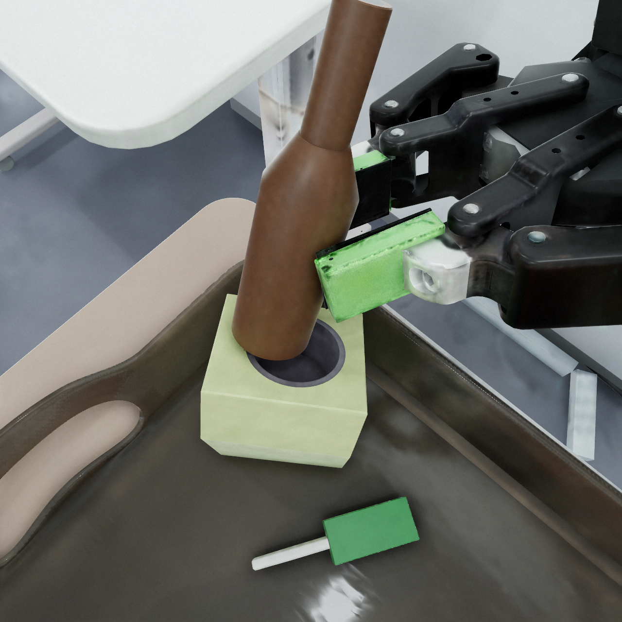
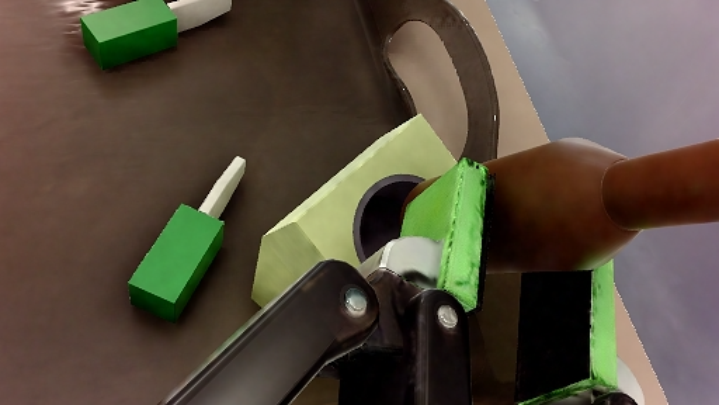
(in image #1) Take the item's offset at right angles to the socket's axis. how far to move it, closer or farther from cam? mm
closer, 4.0 mm
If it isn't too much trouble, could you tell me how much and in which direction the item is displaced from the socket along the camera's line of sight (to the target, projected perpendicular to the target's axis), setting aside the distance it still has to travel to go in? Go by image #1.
4.0 mm away from the camera
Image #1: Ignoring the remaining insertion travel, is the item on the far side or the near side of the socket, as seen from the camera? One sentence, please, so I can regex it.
It is on the far side.
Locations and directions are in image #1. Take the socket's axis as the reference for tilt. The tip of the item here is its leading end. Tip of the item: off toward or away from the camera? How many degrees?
Toward, 2°
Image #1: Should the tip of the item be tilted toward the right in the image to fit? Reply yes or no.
yes
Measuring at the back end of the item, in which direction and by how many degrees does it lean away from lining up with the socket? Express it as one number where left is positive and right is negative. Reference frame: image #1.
-5°
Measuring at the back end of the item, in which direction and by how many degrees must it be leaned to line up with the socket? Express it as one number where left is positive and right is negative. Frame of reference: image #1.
+5°
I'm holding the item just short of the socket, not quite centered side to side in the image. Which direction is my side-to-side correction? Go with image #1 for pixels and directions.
Rightward.
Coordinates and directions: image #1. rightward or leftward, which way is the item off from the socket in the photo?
leftward
